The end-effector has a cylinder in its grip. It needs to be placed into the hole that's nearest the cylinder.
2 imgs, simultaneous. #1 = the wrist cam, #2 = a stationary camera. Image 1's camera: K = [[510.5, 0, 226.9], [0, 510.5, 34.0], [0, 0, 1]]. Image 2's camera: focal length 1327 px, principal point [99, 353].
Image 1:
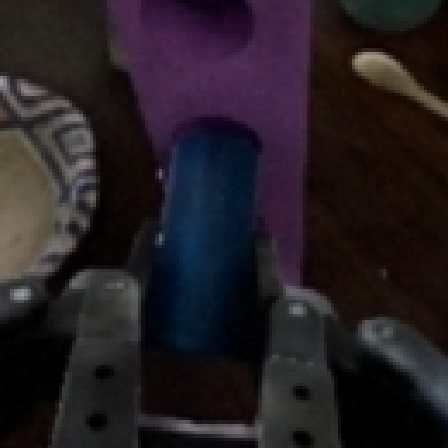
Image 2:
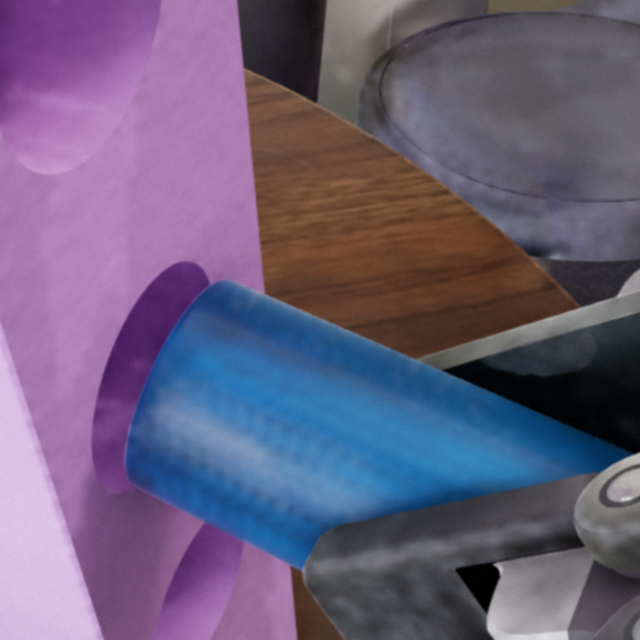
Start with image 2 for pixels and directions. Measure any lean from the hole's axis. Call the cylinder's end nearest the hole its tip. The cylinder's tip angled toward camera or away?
toward
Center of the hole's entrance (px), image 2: [156, 378]
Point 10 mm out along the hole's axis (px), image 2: [225, 402]
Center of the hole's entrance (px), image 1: [216, 144]
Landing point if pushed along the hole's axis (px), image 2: [157, 373]
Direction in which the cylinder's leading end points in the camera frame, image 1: [0.10, -0.78, 0.62]
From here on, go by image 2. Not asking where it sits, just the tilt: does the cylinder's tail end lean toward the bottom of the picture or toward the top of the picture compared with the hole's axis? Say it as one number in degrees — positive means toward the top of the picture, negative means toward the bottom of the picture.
-5
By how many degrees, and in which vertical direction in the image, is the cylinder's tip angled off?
5° up
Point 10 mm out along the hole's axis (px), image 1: [213, 170]
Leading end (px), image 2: [178, 381]
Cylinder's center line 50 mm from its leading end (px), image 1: [197, 316]
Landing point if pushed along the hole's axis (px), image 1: [217, 144]
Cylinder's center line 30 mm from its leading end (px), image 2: [396, 482]
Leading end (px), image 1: [217, 151]
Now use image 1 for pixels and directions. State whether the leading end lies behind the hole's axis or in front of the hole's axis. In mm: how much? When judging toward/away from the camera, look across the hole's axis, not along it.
In front, 0.4 mm
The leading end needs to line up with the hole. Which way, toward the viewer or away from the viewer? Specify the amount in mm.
Away, 0.4 mm
